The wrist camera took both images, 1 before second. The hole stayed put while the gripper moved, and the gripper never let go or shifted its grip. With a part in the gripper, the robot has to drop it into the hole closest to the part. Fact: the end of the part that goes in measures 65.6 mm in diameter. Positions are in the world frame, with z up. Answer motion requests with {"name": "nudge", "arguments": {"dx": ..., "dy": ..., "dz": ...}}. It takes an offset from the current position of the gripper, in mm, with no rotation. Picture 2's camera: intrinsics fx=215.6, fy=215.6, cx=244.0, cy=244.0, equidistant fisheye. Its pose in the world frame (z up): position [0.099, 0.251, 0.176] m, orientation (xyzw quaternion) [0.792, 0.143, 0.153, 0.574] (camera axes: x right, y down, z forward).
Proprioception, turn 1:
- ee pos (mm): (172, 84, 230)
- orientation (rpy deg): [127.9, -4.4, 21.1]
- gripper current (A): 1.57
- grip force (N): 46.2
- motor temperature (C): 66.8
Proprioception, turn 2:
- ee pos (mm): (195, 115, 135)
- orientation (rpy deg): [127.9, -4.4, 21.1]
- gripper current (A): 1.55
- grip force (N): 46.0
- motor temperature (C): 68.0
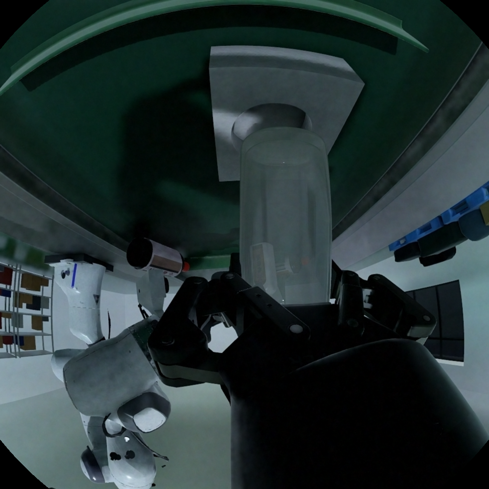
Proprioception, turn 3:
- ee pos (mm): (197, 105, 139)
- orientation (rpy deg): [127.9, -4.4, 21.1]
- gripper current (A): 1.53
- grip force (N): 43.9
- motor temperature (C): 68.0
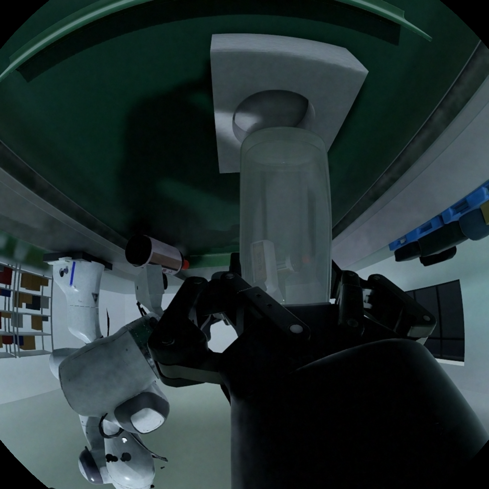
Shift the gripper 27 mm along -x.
{"name": "nudge", "arguments": {"dx": -27, "dy": 0, "dz": 0}}
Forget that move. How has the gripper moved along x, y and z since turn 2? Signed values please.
(2, -10, 4)
